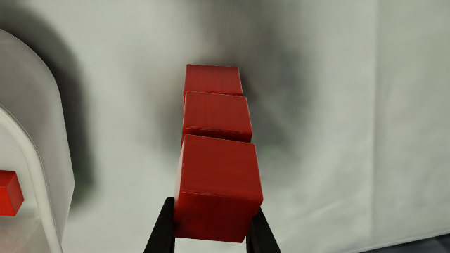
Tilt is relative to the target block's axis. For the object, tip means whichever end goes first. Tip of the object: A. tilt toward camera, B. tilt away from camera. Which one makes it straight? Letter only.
B

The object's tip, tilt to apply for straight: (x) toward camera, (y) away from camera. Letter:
y

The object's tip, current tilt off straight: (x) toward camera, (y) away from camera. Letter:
x

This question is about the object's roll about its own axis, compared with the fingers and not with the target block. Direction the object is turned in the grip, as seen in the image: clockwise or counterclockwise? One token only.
clockwise

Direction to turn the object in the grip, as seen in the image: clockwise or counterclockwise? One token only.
counterclockwise

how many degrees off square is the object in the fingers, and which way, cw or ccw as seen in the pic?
10° cw

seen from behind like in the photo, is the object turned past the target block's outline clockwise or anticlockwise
clockwise

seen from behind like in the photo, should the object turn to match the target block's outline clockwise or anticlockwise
anticlockwise

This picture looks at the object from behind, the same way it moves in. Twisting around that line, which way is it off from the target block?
Clockwise.

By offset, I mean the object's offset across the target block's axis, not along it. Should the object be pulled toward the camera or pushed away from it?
pulled
